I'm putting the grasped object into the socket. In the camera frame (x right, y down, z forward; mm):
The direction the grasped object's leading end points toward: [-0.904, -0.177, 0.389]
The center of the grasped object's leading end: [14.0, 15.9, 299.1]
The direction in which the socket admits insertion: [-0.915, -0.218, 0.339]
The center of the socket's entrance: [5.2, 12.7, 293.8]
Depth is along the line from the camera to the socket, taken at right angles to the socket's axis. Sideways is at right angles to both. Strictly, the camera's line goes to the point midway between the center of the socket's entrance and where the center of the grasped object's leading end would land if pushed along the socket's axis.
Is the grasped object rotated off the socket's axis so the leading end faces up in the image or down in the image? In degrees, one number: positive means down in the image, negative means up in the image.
+2
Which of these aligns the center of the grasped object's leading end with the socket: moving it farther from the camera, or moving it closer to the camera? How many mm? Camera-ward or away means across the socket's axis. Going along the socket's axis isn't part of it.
Closer, 8 mm
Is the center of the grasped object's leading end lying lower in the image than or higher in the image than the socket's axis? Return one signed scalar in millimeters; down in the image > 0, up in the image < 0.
+1
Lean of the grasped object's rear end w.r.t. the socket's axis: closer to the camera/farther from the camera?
Closer
